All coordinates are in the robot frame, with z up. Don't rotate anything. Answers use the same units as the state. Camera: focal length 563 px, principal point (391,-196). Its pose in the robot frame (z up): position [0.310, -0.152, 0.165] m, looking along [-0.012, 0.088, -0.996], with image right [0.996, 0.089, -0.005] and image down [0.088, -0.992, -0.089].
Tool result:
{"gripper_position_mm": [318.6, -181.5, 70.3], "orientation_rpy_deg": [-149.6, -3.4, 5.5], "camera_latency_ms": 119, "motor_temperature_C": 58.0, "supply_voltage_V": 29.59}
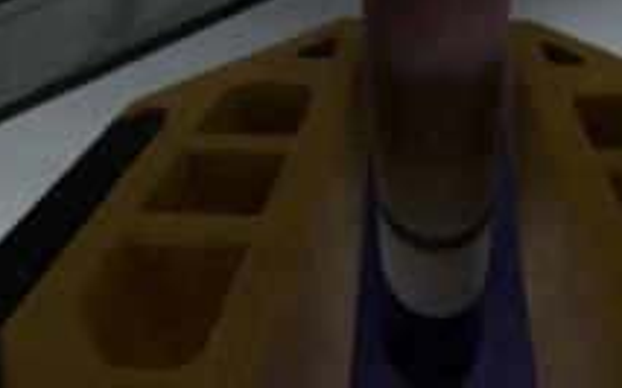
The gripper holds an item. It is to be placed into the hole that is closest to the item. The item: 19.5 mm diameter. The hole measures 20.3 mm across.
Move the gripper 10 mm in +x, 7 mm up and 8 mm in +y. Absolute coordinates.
[328.6, -173.5, 77.3]

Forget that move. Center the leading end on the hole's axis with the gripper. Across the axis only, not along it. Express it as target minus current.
[0.8, -1.0, 1.7]
